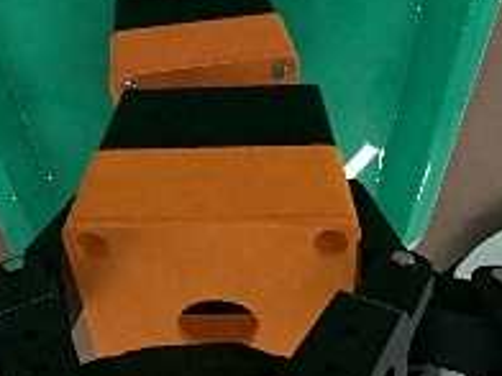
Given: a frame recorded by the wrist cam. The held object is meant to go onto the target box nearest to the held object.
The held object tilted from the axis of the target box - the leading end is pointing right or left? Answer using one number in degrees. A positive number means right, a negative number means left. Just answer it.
9

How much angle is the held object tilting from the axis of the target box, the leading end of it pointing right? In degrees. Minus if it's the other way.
9

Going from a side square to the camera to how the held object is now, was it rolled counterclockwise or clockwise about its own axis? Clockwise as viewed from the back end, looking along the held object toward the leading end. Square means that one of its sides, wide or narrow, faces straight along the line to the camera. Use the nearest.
counterclockwise

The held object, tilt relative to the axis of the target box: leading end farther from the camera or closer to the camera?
farther

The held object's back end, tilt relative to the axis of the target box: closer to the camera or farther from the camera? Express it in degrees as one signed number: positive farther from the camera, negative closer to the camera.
-9

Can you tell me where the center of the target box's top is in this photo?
(211, 140)

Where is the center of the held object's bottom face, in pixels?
(225, 169)

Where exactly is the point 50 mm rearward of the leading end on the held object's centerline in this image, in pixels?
(219, 281)

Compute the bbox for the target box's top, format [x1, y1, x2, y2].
[106, 52, 301, 211]

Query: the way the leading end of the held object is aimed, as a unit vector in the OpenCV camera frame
[0.04, -0.49, 0.87]

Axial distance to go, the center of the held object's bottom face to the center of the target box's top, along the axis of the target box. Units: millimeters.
17.0 mm
